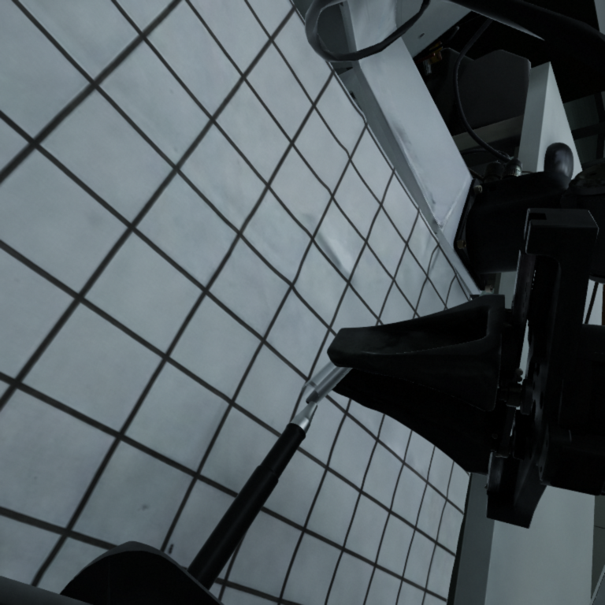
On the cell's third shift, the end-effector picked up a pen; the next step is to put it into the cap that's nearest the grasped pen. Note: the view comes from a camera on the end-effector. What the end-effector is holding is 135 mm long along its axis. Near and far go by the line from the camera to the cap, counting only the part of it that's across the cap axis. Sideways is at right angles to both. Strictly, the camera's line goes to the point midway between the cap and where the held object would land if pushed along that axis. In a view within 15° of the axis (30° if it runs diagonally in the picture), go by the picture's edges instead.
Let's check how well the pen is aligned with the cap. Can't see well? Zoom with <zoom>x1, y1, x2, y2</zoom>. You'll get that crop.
<zoom>250, 380, 350, 480</zoom>
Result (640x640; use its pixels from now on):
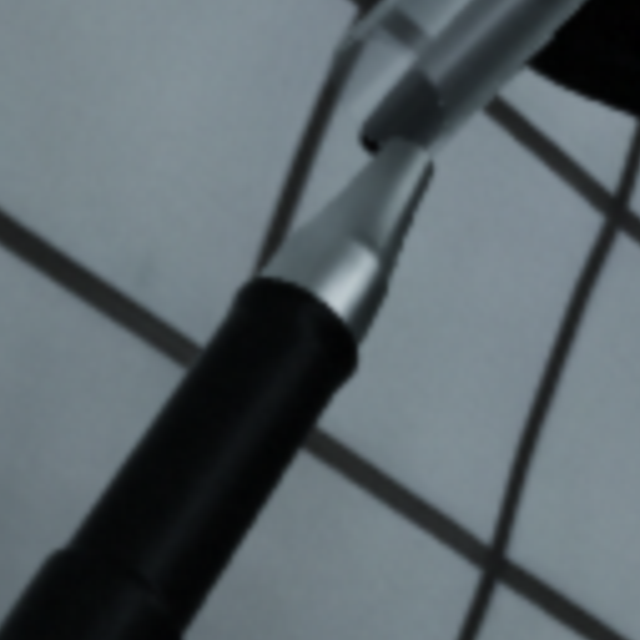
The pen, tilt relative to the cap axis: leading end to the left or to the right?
Left
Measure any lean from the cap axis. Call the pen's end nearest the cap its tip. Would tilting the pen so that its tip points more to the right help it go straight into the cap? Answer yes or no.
yes
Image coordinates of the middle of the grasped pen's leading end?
(411, 155)
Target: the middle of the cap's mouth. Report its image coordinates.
(388, 98)
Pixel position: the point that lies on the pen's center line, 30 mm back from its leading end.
(175, 513)
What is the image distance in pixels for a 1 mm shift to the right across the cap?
15.2
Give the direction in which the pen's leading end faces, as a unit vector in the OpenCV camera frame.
[0.47, -0.52, 0.71]
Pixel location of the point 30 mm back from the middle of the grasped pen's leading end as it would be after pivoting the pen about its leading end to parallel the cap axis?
(116, 459)
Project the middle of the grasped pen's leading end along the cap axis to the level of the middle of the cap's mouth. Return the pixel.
(441, 125)
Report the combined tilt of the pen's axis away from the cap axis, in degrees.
9°
